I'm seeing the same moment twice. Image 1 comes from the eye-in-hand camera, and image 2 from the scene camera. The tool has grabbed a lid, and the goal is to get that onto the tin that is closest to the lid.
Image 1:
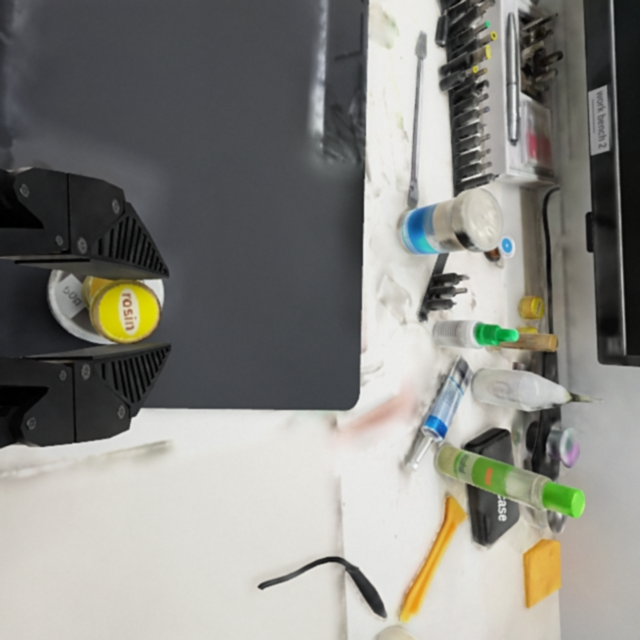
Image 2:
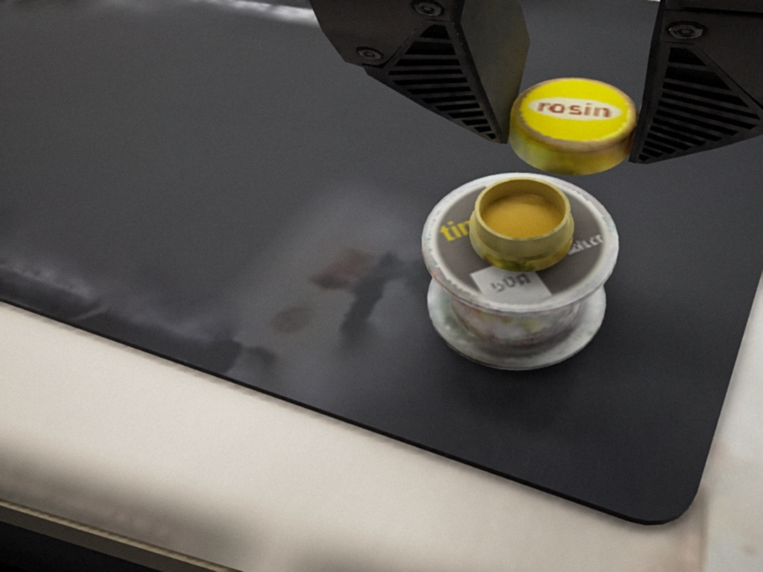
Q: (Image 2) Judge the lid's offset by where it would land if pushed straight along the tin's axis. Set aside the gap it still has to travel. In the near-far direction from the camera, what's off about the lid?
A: It's too near the camera.
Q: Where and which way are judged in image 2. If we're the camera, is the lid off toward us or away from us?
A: toward us
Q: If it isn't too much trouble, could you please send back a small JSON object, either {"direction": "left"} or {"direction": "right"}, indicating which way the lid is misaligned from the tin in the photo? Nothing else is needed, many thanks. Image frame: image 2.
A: {"direction": "right"}
